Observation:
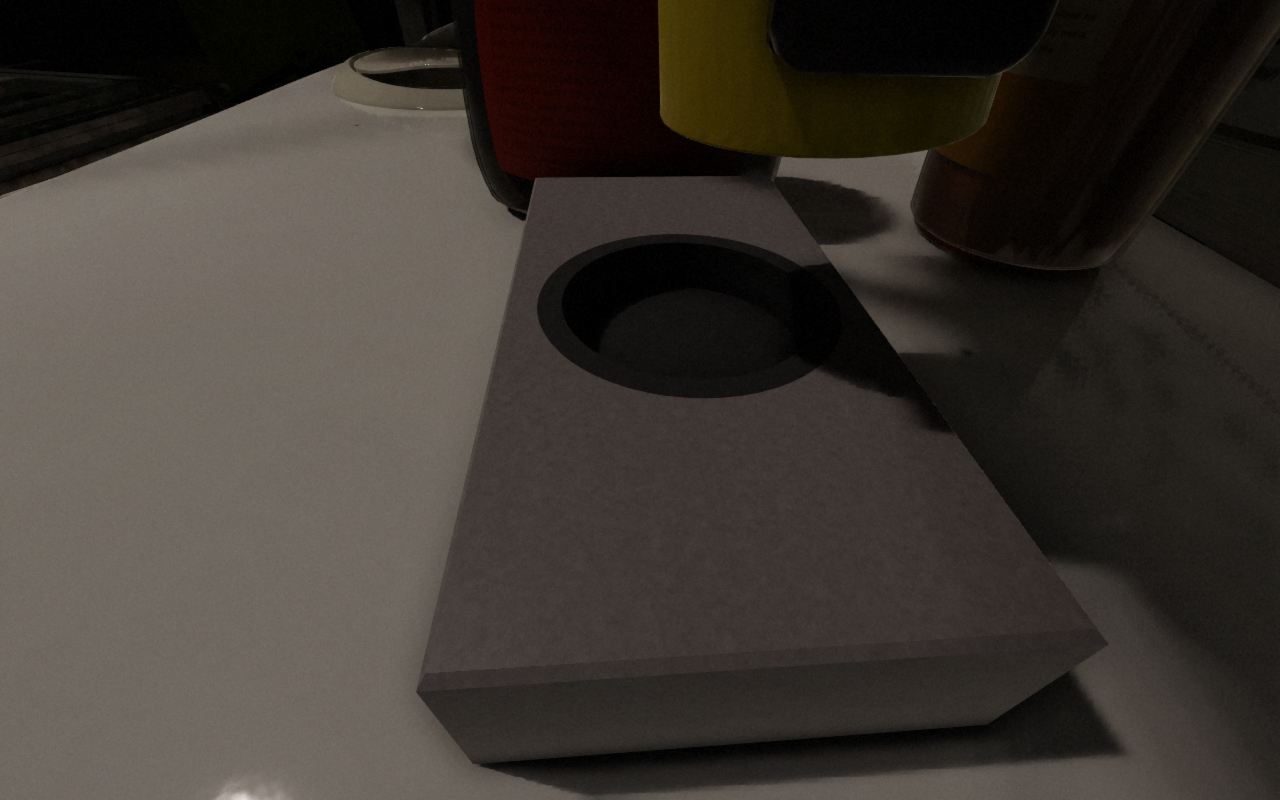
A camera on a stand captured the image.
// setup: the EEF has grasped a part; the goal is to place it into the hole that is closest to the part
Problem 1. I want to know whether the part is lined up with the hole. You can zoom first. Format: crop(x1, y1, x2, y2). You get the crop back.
crop(350, 0, 1130, 780)
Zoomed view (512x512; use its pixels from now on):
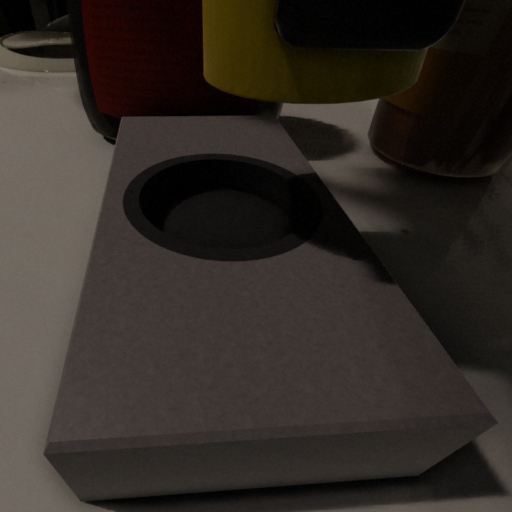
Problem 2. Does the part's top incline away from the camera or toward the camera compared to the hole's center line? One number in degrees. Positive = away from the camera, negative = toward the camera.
-1.0
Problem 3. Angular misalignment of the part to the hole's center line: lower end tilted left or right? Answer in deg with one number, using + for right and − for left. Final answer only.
3.6
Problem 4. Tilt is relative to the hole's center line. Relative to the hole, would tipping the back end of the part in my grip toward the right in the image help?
Yes
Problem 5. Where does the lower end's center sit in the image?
[303, 71]
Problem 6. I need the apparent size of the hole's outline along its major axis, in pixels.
167 px
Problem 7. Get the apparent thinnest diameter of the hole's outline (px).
88 px
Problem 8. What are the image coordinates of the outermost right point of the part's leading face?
[414, 71]
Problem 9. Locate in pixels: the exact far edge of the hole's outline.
[231, 160]
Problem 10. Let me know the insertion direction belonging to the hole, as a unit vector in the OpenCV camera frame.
[-0.02, 0.74, 0.67]
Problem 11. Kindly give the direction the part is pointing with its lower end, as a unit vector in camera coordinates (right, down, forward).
[0.05, 0.74, 0.68]
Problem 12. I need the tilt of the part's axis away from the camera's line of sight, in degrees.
76.8°
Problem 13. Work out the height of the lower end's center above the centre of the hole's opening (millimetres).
30 mm
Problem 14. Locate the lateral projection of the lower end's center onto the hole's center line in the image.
[233, 66]
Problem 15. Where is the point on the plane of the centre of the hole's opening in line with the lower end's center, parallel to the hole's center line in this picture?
[275, 203]
